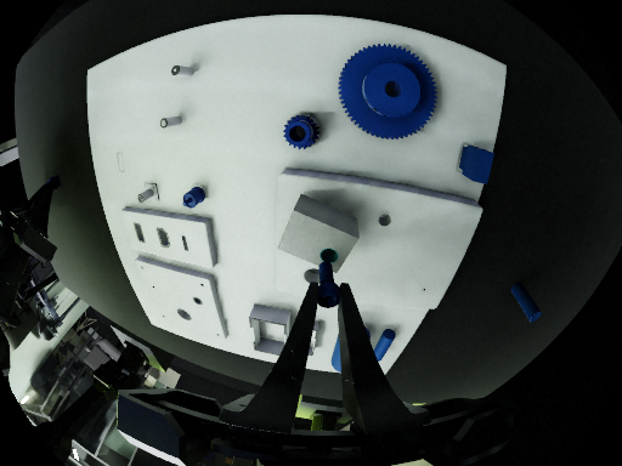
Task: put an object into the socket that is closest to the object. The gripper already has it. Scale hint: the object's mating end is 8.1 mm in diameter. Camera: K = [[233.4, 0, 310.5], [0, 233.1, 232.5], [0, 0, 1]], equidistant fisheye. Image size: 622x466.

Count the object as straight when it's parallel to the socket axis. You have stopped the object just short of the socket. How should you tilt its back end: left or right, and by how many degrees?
Left, 8.6°
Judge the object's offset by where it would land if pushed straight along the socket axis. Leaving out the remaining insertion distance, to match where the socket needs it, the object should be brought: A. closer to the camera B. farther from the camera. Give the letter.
A
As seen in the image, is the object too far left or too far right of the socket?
Too far left
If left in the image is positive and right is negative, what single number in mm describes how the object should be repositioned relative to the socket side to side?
-1.5 mm
